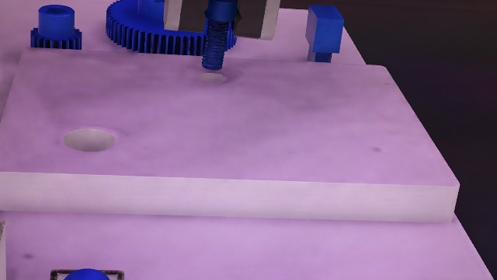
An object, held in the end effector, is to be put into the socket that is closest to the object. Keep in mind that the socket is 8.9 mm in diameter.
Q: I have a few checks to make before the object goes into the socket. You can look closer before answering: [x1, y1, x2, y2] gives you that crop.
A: [150, 0, 270, 120]
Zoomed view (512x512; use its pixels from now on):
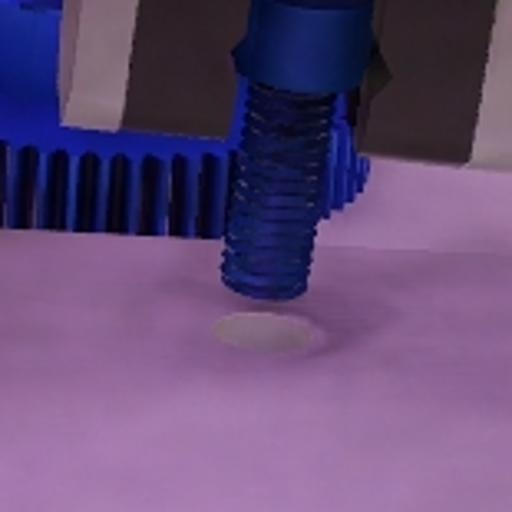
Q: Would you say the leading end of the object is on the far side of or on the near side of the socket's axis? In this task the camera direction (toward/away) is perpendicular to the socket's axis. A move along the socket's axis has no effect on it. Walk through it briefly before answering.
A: Leading end at (263, 282), socket at (262, 331)
Gap along the axis ≈ 6.1 mm
Pushed straight in, it lands at (257, 345)
Its miss has a component of 14.8 px to the near side
Scale that way ≈ 4.18 px/mm
Offset = 14.8 / 4.18 = 3.5 mm
=> near side
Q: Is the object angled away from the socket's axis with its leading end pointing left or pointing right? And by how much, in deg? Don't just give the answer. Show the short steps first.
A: Leading end at (263, 282)
20 mm back along its center line: (293, 73)
If it were straight, that would be at (280, 70)
The difference has a component of 12.6 px right
At about 11.34 px/mm, that's 12.6 / 11.34 = 1.1 mm
Its upper end leans asin(1.1 / 20) = 3° that way, so its leading end points left
=> left, 3°
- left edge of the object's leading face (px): (217, 276)
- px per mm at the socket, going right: 10.9
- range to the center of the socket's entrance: 36.3 cm
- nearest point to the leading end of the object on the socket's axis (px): (268, 268)
